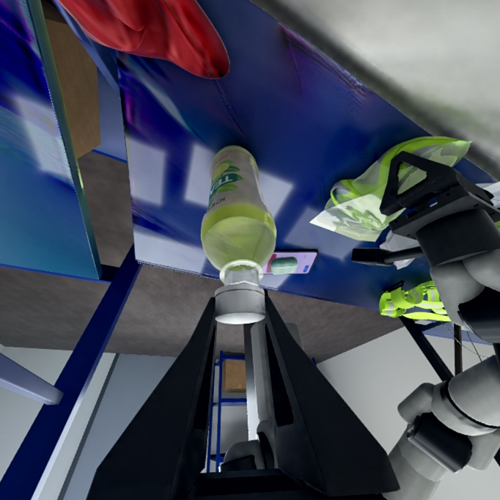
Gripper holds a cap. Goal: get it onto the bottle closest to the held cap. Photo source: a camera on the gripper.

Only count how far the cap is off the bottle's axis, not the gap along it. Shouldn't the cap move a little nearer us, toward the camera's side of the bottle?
No

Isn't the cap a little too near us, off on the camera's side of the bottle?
Yes

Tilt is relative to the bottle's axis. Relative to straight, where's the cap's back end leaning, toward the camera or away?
It's leaning away from the camera.

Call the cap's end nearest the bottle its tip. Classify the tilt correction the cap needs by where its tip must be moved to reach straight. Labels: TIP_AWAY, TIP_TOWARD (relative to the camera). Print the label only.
TIP_AWAY

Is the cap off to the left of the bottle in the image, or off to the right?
It's off to the left.
